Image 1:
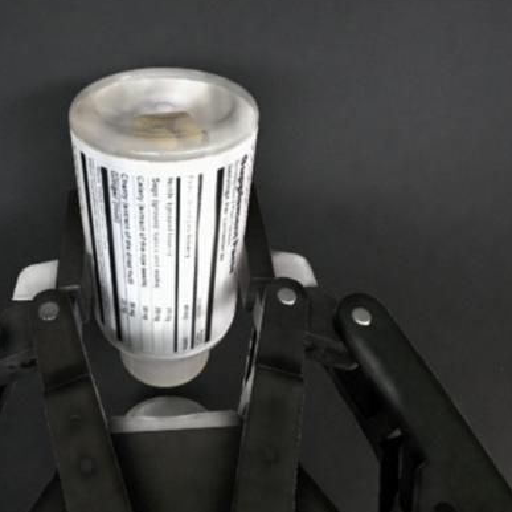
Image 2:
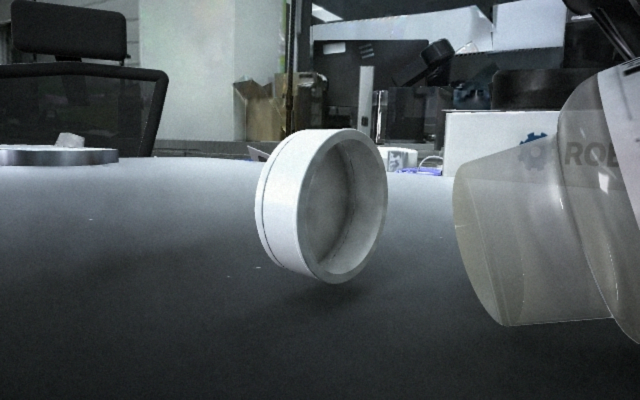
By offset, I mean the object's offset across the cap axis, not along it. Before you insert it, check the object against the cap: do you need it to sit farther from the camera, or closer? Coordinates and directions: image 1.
Closer
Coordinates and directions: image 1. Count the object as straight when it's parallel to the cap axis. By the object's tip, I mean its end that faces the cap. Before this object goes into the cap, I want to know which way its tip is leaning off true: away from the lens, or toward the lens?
Away from the lens
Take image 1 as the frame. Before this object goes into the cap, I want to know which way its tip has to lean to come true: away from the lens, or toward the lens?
Toward the lens
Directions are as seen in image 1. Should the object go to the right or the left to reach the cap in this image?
The right
